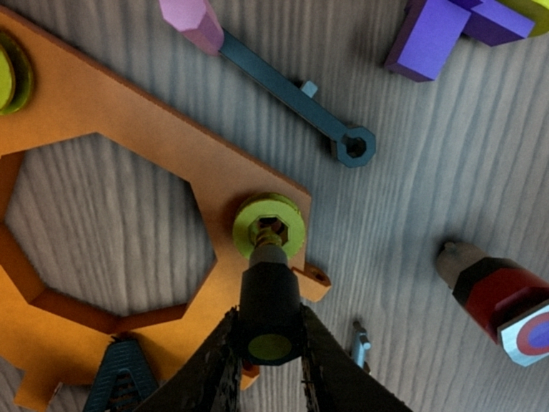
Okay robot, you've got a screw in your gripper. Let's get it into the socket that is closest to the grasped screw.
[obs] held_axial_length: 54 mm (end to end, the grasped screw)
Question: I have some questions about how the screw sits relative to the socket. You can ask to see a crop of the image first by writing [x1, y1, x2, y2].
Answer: [210, 190, 330, 310]
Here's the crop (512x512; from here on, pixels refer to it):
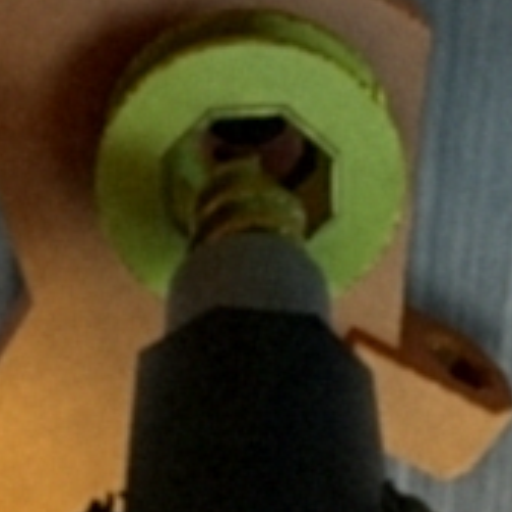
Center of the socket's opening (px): x=250, y=190
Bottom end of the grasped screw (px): x=245, y=198
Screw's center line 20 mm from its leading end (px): x=248, y=330
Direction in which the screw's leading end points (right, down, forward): [-0.03, -0.52, 0.85]
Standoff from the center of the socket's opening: 1.6 mm
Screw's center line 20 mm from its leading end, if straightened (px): x=251, y=298
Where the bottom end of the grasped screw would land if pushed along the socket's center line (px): x=245, y=191

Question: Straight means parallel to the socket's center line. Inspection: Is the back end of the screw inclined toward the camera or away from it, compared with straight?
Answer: The back end is inclined 11° away from the camera.

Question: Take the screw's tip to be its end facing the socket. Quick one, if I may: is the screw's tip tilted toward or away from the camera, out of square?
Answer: Toward

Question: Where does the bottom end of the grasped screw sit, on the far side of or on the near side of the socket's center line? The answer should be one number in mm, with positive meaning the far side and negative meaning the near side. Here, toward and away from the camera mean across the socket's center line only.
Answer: +0.1
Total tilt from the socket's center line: 11°
